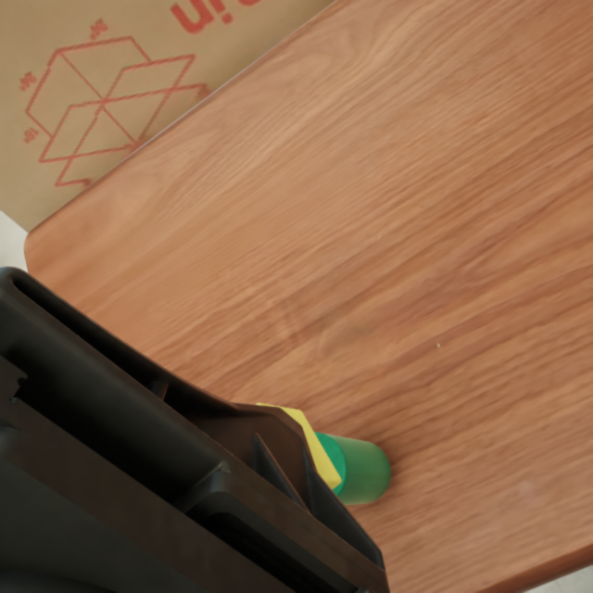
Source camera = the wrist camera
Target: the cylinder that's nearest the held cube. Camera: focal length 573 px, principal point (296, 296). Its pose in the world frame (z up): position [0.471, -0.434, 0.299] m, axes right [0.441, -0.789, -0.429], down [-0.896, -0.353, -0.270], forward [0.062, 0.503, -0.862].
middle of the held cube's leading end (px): (293, 467)
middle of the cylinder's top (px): (311, 469)
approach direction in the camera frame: [0.43, 0.27, 0.86]
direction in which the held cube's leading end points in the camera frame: [0.51, 0.24, 0.83]
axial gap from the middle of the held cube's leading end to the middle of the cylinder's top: 22.7 mm
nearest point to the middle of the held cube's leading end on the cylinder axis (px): (286, 468)
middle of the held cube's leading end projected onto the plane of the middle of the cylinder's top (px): (318, 467)
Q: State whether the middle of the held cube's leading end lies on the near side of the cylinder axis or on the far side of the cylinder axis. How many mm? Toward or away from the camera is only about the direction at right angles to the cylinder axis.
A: 2.9 mm to the near side
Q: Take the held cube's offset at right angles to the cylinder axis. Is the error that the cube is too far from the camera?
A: No
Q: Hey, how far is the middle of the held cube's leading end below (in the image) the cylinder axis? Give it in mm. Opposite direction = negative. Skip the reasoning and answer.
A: -0.7
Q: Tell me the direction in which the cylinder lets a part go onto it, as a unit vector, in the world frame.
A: [0.00, 0.00, -1.00]
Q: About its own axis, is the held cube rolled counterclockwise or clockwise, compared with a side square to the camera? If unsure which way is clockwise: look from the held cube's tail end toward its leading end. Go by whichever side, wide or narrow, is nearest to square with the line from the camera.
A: counterclockwise
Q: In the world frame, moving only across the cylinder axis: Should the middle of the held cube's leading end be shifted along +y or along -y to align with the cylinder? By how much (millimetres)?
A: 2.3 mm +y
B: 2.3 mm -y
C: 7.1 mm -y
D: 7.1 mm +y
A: A
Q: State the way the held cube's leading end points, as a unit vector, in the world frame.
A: [0.07, -0.07, -1.00]
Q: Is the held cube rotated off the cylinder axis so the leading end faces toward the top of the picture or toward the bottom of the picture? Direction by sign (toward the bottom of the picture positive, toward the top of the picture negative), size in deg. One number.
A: -1
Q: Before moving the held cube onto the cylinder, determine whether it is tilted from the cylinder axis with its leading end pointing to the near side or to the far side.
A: near side
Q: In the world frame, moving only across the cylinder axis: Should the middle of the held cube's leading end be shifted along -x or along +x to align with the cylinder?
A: -x
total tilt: 6°
